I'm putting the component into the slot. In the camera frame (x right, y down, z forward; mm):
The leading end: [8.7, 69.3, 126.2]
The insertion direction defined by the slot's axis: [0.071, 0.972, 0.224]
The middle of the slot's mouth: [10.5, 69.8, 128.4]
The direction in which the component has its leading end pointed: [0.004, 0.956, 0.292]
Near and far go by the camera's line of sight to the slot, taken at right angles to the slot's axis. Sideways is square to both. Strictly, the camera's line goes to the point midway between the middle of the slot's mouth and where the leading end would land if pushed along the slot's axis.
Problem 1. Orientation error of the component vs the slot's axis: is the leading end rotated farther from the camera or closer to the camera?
Farther

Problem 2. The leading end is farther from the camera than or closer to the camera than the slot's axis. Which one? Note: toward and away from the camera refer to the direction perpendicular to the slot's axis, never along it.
Closer

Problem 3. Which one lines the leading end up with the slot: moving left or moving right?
Right

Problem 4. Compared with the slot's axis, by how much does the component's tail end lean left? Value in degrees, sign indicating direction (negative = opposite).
-4
